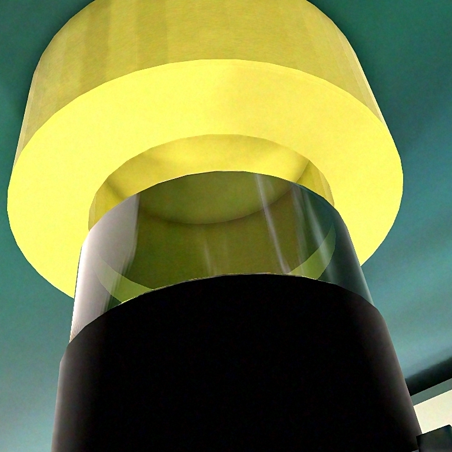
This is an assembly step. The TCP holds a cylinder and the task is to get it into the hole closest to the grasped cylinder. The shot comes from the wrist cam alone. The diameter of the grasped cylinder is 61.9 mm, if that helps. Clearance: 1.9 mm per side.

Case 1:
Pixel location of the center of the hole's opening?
(214, 227)
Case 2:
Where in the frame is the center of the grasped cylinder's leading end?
(217, 258)
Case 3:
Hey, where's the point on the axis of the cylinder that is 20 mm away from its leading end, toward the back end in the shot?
(226, 337)
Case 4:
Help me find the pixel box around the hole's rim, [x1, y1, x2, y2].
[88, 134, 334, 295]
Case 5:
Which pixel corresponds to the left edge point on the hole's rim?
(91, 241)
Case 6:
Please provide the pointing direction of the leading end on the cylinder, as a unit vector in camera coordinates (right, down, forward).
[-0.14, -0.75, 0.64]
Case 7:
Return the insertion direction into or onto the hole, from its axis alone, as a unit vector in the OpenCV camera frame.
[-0.14, -0.76, 0.64]
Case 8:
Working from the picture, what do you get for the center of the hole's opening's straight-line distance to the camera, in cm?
15.0 cm
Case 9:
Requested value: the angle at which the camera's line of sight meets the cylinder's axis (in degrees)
53
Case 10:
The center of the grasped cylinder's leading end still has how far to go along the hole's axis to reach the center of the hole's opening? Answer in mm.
21.9 mm
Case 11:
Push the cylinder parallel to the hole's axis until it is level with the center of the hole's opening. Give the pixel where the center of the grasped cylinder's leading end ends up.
(210, 188)
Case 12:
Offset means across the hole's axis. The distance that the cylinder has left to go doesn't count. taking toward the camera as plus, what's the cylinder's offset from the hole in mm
+15.4 mm
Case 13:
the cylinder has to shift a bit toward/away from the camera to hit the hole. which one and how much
away, 15.4 mm
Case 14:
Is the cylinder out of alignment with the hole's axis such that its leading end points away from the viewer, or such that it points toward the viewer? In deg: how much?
0°
